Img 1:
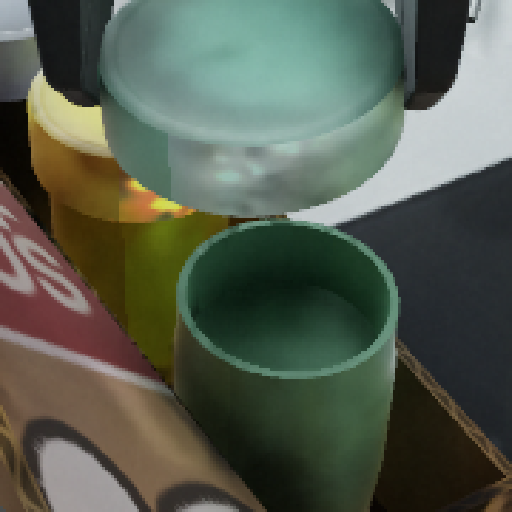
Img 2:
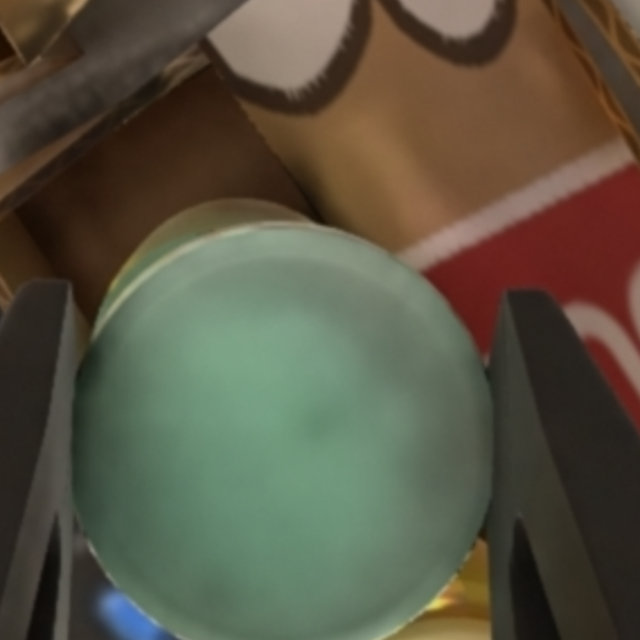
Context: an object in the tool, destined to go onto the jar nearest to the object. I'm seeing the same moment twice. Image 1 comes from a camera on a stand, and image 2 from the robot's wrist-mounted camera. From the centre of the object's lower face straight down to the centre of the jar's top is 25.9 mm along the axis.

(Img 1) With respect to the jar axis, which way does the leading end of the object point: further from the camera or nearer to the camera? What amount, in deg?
further, 4°

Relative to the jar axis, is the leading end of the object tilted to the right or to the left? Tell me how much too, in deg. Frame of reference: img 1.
right, 3°

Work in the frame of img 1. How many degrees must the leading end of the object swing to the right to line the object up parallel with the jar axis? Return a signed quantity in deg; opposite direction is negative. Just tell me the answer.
-3

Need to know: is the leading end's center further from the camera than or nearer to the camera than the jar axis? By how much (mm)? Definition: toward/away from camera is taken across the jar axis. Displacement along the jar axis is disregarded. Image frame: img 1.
nearer, 0.9 mm

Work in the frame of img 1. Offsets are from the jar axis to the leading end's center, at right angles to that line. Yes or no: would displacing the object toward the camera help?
No

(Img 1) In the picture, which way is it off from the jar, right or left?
left

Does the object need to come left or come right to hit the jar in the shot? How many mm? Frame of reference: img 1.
Right, 4.8 mm
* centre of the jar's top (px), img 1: (287, 292)
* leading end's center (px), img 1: (253, 112)
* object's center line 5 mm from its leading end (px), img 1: (251, 73)
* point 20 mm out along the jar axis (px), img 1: (297, 154)
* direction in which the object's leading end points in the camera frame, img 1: [0.05, 0.81, 0.59]
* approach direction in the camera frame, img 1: [-0.01, 0.85, 0.53]
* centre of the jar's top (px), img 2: (228, 370)
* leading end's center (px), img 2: (277, 426)
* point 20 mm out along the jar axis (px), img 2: (217, 418)
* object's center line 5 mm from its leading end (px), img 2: (280, 436)
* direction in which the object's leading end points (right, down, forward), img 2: [-0.03, 0.05, 1.00]
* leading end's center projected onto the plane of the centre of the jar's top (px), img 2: (282, 363)
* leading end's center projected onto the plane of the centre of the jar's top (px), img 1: (245, 295)

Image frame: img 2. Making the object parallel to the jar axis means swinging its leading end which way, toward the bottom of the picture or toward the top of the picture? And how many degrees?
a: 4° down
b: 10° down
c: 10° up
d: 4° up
d

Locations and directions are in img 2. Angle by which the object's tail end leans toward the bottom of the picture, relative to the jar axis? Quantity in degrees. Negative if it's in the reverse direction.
-4
